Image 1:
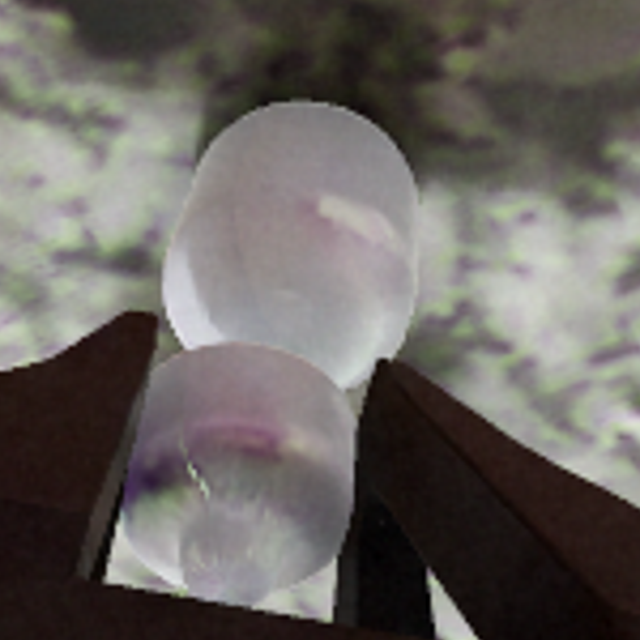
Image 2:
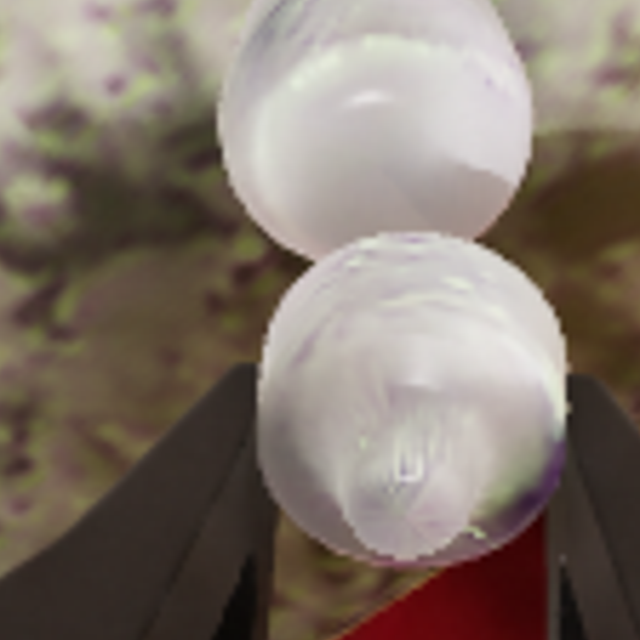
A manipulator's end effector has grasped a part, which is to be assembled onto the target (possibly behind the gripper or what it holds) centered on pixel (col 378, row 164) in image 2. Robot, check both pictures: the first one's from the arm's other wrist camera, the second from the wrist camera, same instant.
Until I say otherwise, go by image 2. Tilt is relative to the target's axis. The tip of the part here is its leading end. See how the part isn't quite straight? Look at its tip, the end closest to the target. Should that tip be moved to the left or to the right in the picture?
Left
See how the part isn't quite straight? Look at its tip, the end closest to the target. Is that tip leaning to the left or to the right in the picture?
Right
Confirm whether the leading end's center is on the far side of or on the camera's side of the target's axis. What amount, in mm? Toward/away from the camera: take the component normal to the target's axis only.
far side, 7.2 mm
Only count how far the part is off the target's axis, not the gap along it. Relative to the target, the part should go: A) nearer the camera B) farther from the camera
A
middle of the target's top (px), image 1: (278, 340)
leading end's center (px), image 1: (242, 425)
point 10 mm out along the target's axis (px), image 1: (267, 399)
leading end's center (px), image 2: (415, 359)
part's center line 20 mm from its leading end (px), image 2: (406, 508)
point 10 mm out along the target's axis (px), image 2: (381, 211)
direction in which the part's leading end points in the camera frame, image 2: [0.01, -0.25, 0.97]
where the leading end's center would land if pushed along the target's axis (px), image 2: (403, 235)
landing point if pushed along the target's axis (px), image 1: (271, 288)
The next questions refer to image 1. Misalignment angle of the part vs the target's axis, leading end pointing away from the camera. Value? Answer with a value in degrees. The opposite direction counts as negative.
0
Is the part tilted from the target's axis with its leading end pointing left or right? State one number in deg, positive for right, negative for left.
-5
